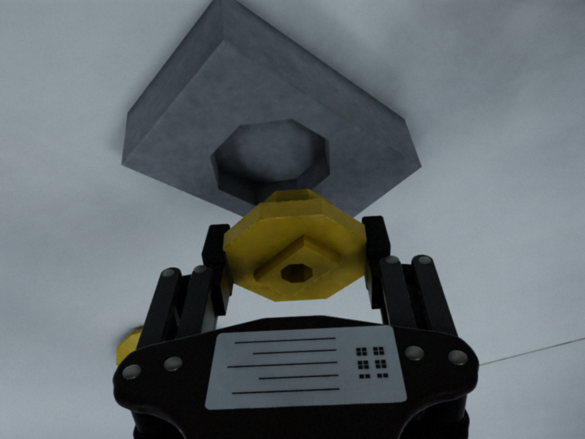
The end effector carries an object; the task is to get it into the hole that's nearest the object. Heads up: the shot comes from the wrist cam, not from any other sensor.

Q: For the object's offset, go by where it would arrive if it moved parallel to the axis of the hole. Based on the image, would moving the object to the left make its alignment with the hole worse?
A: No
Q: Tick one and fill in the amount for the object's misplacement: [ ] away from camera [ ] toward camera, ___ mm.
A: Away from camera, 3 mm
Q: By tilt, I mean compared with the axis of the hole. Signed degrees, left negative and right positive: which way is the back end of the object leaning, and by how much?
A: -5°
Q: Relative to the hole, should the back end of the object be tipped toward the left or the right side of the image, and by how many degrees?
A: Toward the right side, 5 degrees
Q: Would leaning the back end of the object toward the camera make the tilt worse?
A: Yes
